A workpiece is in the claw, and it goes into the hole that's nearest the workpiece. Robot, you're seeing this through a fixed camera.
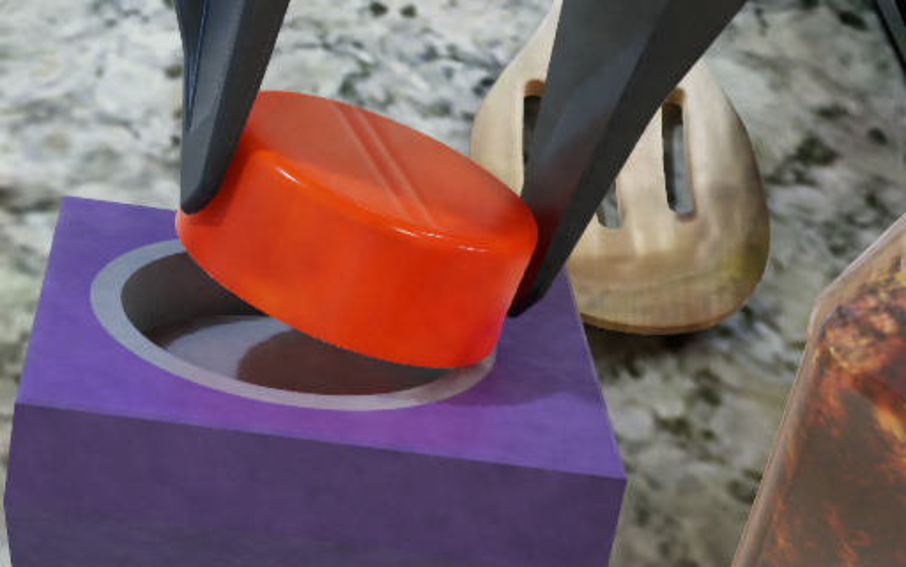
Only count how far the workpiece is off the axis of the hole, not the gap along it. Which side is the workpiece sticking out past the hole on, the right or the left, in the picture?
right
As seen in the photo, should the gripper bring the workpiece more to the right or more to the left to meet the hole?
It should bring it more to the left.
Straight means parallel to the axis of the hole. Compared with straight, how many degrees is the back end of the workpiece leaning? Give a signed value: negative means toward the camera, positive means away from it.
+2°
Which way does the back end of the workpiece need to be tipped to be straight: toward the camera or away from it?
The back end needs to be tipped toward the camera.
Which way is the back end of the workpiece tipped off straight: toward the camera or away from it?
The back end is tipped away from the camera.
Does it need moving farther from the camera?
No.
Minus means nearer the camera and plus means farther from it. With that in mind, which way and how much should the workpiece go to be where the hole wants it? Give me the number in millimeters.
-2 mm
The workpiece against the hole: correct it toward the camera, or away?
toward the camera
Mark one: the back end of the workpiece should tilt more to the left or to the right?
left
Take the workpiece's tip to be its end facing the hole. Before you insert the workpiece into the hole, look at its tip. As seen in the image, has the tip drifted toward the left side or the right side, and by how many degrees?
The left side, 12 degrees
